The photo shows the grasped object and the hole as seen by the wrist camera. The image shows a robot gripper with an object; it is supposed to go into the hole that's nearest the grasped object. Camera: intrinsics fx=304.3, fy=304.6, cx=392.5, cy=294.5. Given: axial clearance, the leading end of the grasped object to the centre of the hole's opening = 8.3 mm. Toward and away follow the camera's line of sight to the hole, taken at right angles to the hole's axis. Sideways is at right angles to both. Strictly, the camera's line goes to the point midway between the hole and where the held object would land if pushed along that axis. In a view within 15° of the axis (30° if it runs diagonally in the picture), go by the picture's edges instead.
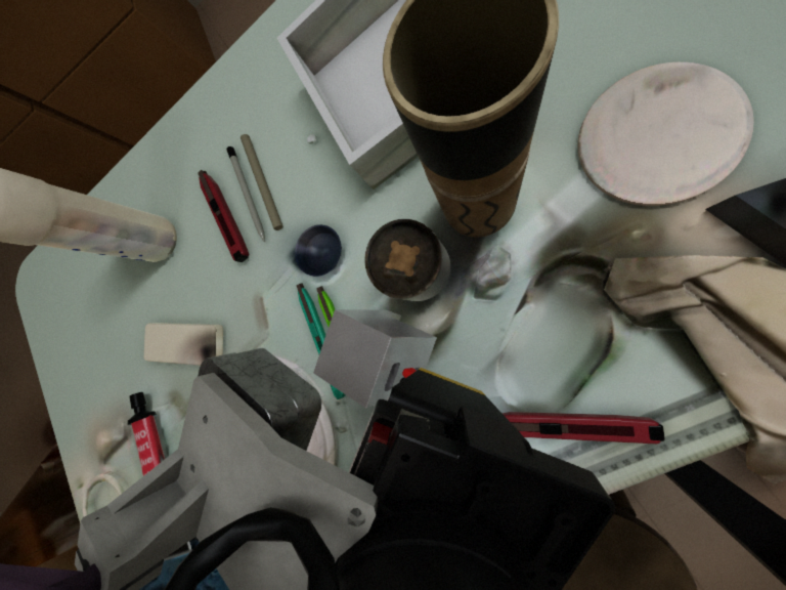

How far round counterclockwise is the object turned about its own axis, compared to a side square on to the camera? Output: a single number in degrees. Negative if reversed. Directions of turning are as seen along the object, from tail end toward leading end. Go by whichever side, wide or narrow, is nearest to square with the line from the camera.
32
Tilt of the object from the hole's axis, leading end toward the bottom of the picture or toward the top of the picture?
Up
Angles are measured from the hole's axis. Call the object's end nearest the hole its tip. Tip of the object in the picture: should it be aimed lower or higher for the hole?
lower
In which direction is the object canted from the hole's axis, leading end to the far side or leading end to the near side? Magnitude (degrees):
10° to the far side
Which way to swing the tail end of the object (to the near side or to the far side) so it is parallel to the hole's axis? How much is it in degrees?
10° to the far side
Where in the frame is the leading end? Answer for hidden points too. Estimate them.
(402, 379)
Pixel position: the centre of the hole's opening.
(392, 377)
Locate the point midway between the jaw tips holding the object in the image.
(427, 405)
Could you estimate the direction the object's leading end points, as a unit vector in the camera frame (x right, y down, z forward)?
[-0.62, -0.40, 0.67]
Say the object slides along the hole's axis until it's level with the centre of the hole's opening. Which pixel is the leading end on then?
(392, 373)
